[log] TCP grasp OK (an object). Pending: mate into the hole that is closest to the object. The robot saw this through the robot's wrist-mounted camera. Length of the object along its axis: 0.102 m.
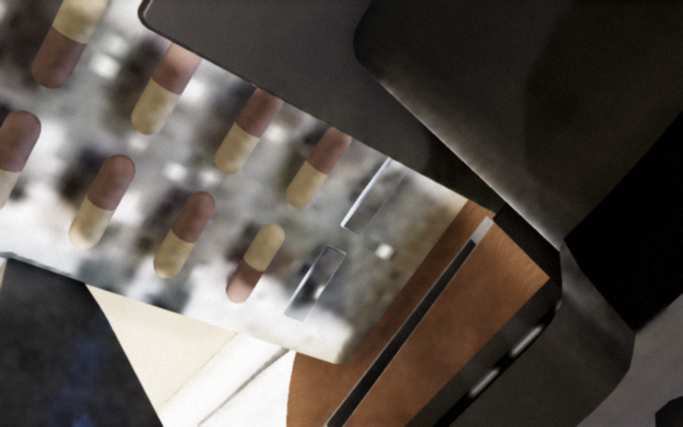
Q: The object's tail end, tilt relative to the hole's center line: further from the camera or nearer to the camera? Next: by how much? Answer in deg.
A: 4 deg nearer

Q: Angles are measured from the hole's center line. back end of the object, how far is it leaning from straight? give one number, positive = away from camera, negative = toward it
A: -4°

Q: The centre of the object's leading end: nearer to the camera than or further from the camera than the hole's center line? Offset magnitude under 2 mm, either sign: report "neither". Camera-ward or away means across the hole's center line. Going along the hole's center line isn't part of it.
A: Further

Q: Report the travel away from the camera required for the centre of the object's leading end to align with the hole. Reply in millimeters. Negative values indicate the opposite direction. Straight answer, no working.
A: -2.9

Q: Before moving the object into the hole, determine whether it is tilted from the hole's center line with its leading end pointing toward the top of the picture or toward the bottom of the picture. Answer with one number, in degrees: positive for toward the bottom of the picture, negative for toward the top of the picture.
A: -1

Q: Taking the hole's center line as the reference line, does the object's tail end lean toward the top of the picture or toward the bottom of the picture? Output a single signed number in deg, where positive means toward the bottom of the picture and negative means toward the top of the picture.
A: 1

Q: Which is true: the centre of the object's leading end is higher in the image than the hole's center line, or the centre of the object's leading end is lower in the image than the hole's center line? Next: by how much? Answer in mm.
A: 16.6 mm higher

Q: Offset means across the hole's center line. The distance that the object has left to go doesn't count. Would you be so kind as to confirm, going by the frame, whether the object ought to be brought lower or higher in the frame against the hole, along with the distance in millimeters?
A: Lower, 16.6 mm

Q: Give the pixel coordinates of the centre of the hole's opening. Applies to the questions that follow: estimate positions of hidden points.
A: (398, 343)

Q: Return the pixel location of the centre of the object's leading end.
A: (412, 273)

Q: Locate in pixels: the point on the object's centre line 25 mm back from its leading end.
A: (332, 236)

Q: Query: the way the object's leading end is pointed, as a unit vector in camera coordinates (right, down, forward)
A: [0.77, 0.38, 0.51]

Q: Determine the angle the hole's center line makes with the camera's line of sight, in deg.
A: 52

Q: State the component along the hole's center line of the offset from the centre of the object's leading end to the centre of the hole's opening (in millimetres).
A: 2.2

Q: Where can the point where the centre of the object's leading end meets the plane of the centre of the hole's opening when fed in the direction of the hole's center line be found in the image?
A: (418, 276)
